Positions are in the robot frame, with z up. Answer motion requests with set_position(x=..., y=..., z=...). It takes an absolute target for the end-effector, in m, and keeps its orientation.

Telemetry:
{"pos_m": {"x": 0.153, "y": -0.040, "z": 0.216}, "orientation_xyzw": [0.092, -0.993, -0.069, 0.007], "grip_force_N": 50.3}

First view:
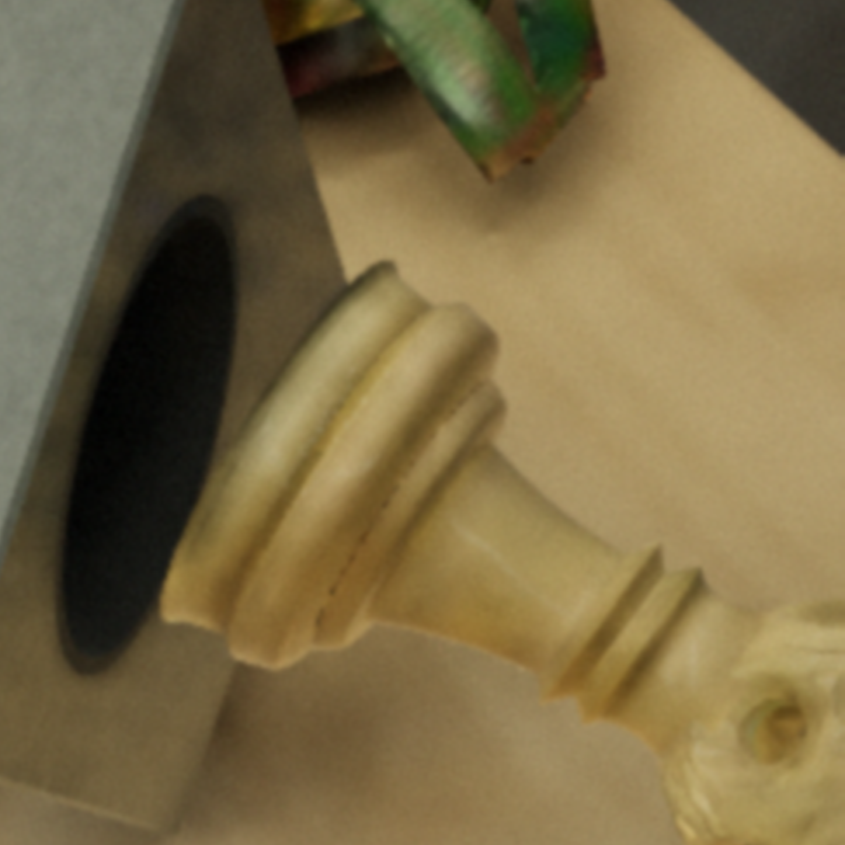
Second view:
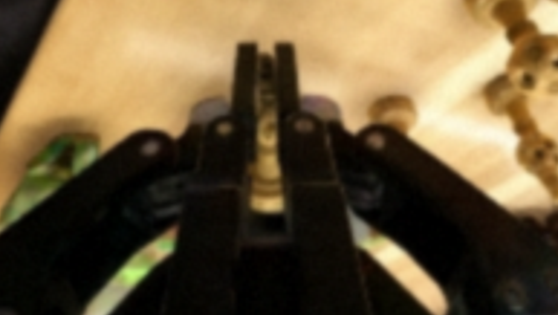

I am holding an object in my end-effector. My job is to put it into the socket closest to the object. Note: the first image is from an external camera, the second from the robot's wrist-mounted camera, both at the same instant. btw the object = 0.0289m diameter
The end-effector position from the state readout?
{"x": 0.153, "y": -0.040, "z": 0.216}
